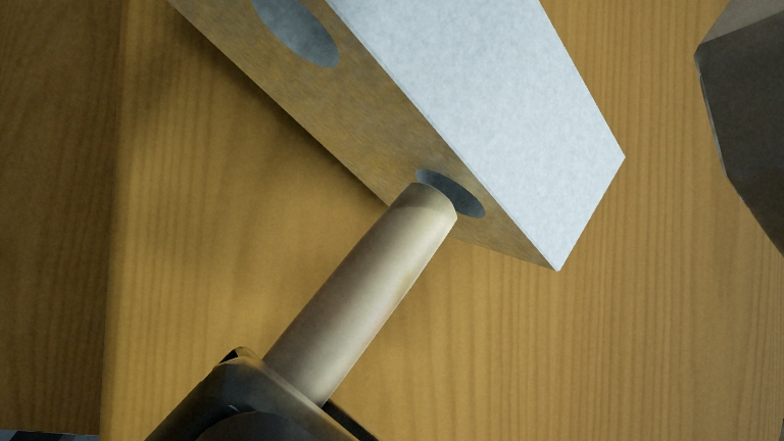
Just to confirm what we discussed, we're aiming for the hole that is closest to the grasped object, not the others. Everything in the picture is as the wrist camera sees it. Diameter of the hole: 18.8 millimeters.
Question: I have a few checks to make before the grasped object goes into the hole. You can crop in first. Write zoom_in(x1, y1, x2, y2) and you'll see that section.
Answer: zoom_in(230, 130, 540, 440)
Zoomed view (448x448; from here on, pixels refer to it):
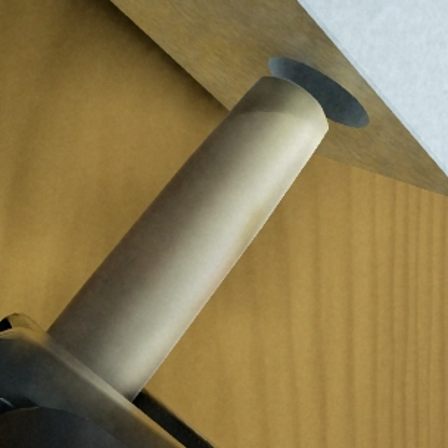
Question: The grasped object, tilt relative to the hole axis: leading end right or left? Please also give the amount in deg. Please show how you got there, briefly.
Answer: Leading end at (300, 95)
50 mm back along its center line: (96, 356)
If it were straight, that would be at (118, 371)
The difference has a component of 25.9 px left
At about 6.92 px/mm, that's 25.9 / 6.92 = 3.7 mm
Its rear end leans asin(3.7 / 50) = 4° that way, so its leading end points right
Final answer: Right, 4 degrees
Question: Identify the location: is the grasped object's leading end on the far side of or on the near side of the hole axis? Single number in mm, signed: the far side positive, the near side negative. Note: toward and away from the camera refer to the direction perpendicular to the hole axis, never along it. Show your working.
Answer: Leading end at (300, 95), hole at (317, 93)
Gap along the axis ≈ 1.9 mm
Pushed straight in, it lands at (306, 85)
Its miss has a component of 0.4 px to the near side
Scale that way ≈ 1.93 px/mm
Offset = 0.4 / 1.93 = 0.2 mm
Final answer: -0.2
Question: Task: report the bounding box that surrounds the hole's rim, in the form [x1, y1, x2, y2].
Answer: [267, 56, 369, 127]
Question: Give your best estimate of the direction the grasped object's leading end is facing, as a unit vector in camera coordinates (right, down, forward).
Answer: [0.61, -0.76, 0.21]
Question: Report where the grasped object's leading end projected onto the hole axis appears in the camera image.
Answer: (311, 102)
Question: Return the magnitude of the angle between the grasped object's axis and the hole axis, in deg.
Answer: 4 degrees
